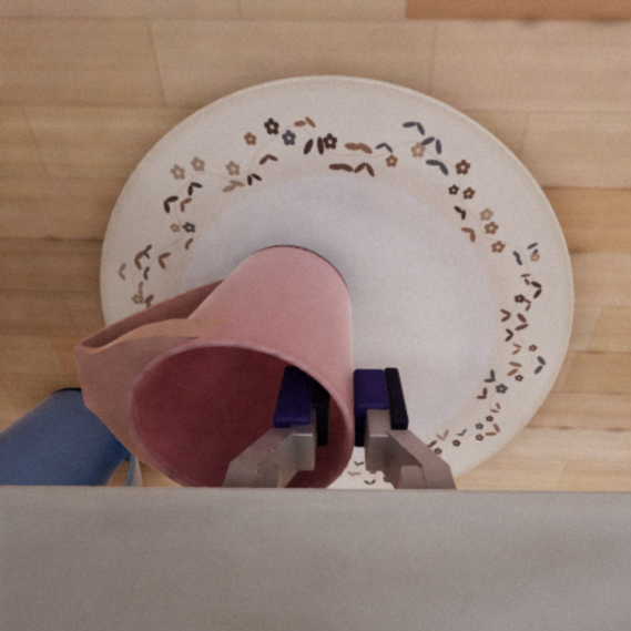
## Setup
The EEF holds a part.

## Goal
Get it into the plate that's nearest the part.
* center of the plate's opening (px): (334, 354)
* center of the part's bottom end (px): (290, 303)
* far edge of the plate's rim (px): (290, 491)
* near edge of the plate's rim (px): (415, 103)
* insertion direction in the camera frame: [0.04, -0.52, 0.85]
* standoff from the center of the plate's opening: 3.7 mm
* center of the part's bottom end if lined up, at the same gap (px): (334, 357)
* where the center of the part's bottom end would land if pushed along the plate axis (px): (292, 301)

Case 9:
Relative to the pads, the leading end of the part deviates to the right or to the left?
right

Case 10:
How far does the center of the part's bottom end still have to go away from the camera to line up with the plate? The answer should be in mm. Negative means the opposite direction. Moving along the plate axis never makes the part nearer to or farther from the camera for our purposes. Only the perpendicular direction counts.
25.8

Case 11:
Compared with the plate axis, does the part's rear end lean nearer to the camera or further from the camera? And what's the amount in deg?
further, 2°

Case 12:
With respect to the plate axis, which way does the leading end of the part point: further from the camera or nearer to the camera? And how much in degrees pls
nearer, 2°
